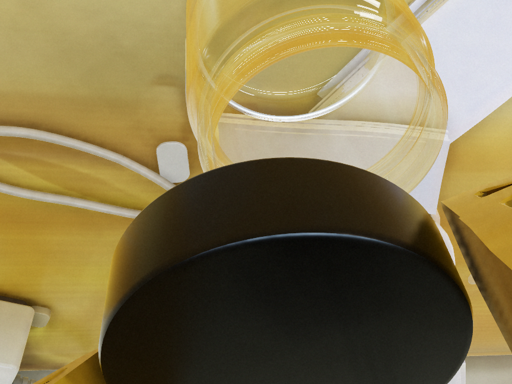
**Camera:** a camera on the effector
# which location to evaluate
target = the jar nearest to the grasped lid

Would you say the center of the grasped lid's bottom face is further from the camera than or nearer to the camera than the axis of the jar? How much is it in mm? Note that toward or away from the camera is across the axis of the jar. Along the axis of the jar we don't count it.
Further, 2.3 mm
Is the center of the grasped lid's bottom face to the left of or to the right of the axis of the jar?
Left
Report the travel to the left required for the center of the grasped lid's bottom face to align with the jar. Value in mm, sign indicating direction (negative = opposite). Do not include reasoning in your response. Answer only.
-12.0
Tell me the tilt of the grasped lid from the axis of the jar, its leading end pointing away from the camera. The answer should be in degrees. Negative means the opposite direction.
+2.9
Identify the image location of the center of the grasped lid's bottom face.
(280, 285)
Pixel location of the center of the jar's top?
(325, 149)
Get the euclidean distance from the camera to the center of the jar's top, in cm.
10.1 cm
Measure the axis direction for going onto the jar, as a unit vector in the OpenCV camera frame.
[-0.12, -0.68, 0.72]
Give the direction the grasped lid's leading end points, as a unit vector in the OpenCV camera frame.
[-0.10, -0.65, 0.76]
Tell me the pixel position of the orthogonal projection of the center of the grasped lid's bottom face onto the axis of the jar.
(358, 259)
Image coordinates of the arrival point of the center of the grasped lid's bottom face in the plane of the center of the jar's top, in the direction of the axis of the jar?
(263, 173)
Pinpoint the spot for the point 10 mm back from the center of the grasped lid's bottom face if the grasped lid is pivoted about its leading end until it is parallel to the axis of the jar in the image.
(289, 344)
